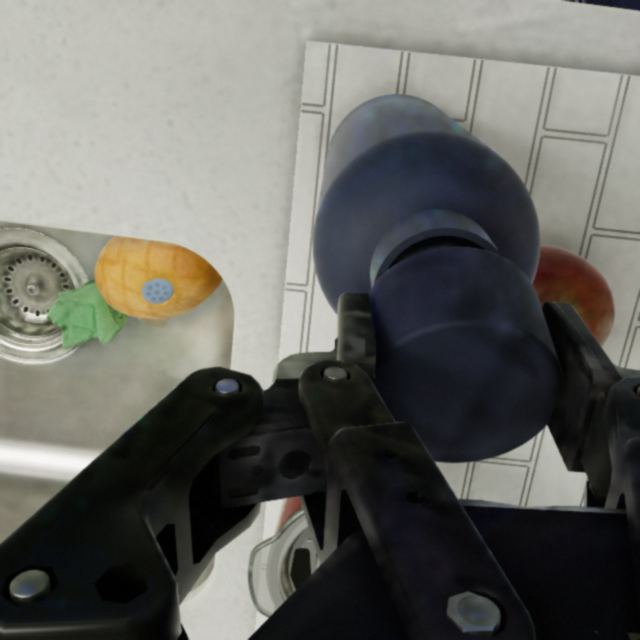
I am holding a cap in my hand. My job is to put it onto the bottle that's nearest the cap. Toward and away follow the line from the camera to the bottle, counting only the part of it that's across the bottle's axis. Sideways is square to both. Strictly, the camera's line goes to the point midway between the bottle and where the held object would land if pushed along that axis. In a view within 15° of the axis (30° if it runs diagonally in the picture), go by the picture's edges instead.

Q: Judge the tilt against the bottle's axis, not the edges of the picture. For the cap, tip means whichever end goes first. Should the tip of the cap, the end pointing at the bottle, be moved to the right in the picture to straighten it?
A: No
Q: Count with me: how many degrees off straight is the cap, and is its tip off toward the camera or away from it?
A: 16 degrees, toward the camera.
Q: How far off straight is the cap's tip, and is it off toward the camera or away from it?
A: 16°, toward the camera
